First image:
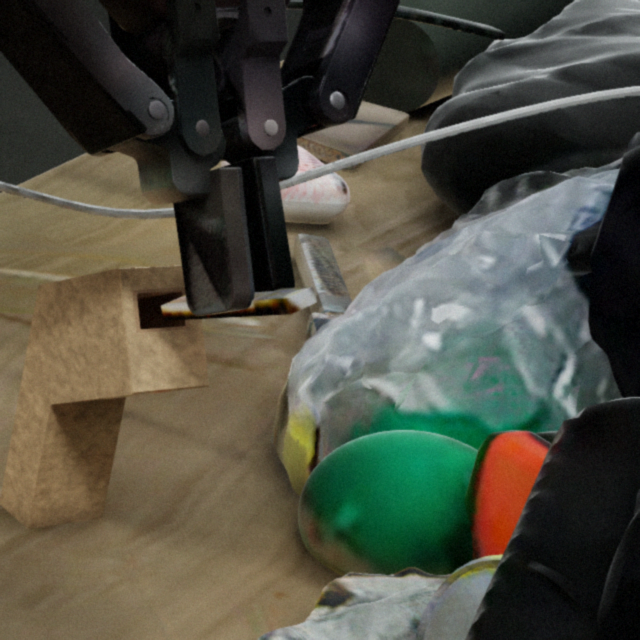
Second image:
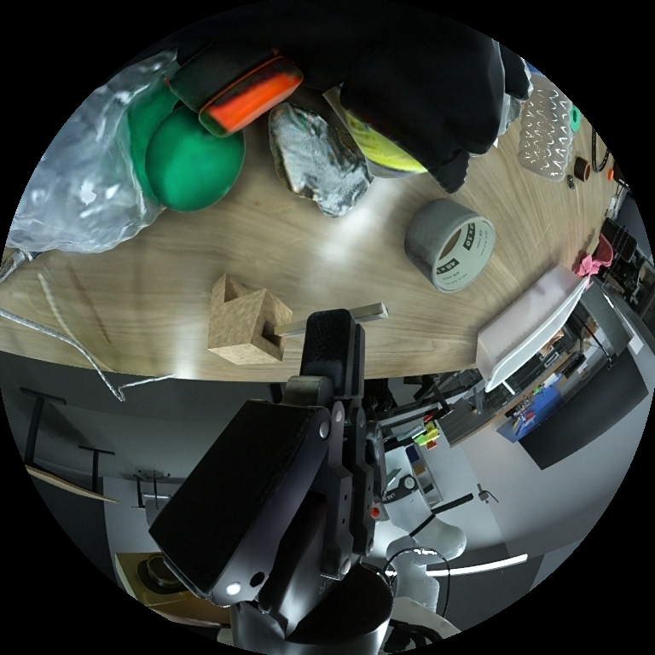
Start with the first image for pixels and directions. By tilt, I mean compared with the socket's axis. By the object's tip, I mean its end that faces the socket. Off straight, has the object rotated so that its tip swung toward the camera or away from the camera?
Away from the camera
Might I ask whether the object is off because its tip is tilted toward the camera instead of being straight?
No
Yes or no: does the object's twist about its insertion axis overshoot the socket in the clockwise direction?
No
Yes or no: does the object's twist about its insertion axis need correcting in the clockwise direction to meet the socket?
Yes
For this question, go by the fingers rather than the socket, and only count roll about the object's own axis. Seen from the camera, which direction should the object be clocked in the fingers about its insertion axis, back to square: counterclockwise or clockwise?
clockwise
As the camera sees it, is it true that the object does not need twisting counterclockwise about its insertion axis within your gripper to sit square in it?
Yes
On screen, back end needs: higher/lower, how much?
Higher, 4°
